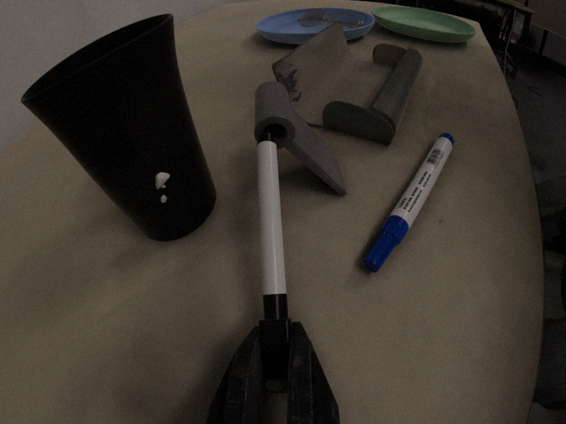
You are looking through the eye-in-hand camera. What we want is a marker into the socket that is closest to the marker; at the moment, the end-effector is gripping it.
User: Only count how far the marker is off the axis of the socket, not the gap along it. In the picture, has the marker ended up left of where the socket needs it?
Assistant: Yes
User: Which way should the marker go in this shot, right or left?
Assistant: It should go right.
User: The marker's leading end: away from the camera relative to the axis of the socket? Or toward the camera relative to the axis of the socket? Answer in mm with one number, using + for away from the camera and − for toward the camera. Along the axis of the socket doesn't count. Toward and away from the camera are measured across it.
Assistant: -1.2
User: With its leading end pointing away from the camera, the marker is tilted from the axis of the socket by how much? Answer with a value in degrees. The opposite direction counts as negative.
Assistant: -21
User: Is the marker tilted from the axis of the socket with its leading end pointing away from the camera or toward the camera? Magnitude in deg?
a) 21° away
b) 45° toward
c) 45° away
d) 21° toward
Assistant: d
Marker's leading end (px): x=266, y=136
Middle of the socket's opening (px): x=274, y=133
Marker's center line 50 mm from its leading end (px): x=271, y=241
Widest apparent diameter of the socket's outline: 25 px
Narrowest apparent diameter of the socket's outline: 20 px
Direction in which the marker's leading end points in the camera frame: [-0.07, -0.95, 0.31]
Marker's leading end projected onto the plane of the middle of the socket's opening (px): x=265, y=132
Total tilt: 21°
